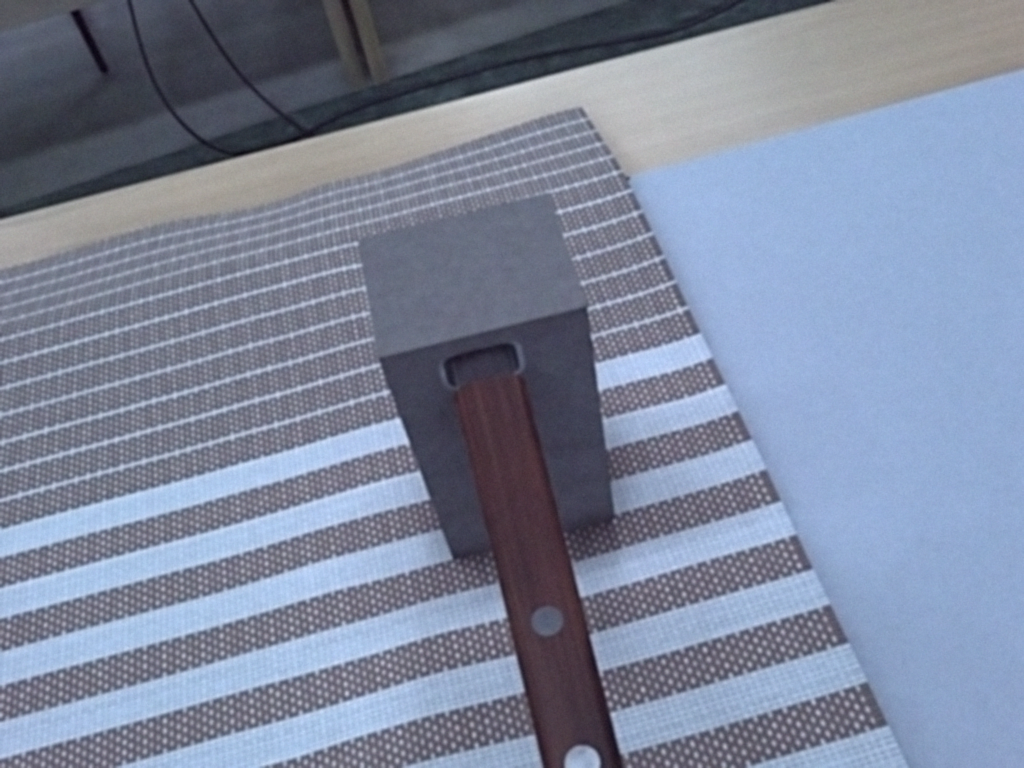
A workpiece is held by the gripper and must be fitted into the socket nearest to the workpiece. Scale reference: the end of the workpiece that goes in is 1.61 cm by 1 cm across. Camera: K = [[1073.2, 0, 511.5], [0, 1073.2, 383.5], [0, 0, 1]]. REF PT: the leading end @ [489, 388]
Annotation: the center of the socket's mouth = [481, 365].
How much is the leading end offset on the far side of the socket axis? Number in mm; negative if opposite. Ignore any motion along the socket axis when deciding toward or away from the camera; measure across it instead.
-5.1
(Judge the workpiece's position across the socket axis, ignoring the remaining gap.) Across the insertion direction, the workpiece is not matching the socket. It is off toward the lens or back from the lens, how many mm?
Toward the lens, 5.1 mm.
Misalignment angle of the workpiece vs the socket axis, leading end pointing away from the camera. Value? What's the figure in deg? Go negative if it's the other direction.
0
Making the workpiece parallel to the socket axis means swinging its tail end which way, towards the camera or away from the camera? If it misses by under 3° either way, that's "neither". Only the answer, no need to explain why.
neither
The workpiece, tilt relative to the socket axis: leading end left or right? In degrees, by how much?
0°
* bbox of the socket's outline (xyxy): [443, 343, 519, 386]
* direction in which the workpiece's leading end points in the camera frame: [-0.20, -0.74, 0.64]
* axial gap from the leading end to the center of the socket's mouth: 11.8 mm
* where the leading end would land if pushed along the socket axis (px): [480, 350]
